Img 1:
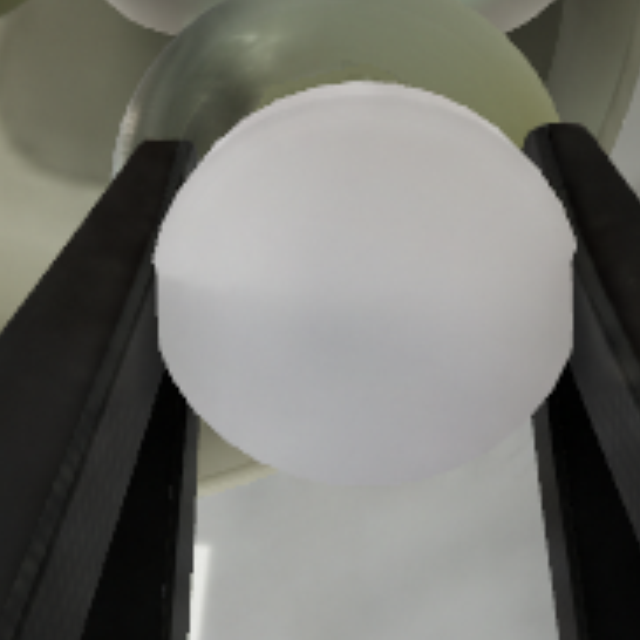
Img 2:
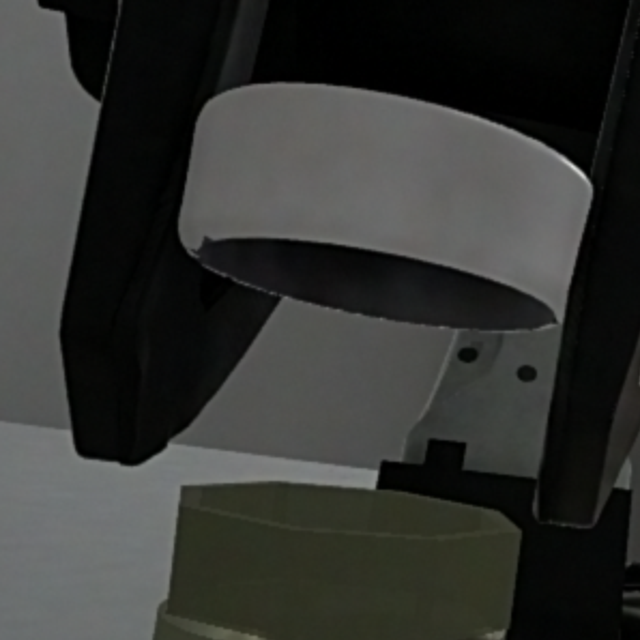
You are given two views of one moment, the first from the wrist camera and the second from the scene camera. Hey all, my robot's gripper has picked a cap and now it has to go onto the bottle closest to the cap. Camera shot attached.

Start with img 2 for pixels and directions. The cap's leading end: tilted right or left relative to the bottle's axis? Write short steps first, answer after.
Leading end at (383, 290)
10 mm back along its center line: (403, 172)
If it were straight, that would be at (398, 167)
The difference has a component of 6.0 px right
At about 13.06 px/mm, that's 6.0 / 13.06 = 0.5 mm
Its tail end leans asin(0.5 / 10) = 3° that way, so its leading end points left
Answer: left
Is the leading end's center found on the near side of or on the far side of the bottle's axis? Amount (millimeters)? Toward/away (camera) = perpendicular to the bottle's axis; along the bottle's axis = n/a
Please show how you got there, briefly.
Leading end at (383, 290), bottle at (352, 508)
Gap along the axis ≈ 17.0 mm
Pushed straight on, it lands at (357, 497)
Its miss has a component of 11.2 px to the far side
Scale that way ≈ 1.82 px/mm
Offset = 11.2 / 1.82 = 6.2 mm
Answer: far side, 6.2 mm
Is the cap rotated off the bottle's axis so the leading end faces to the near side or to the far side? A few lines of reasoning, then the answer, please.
If it were straight, the cap would be seen about 90° from end-on
It's seen about 101° from end-on
Its tail end leans 101 - 90 = 11° to the far side, so its leading end points to the near side
Answer: near side
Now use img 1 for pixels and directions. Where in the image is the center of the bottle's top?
(351, 192)
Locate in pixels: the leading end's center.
(364, 265)
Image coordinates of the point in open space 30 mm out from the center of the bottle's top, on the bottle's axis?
(361, 193)
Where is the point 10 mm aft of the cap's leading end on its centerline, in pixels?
(367, 300)
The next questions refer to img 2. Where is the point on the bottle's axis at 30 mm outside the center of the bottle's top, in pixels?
(400, 121)
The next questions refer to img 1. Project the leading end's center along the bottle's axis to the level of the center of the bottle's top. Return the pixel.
(358, 253)
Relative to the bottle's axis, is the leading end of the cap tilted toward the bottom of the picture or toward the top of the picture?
up
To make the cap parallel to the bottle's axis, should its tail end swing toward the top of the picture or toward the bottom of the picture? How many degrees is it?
up, 11 degrees
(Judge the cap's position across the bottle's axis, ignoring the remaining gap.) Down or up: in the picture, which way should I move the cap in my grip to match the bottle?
up
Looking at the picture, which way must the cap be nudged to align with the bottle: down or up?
Up
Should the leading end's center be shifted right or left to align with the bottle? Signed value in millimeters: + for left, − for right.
0.7
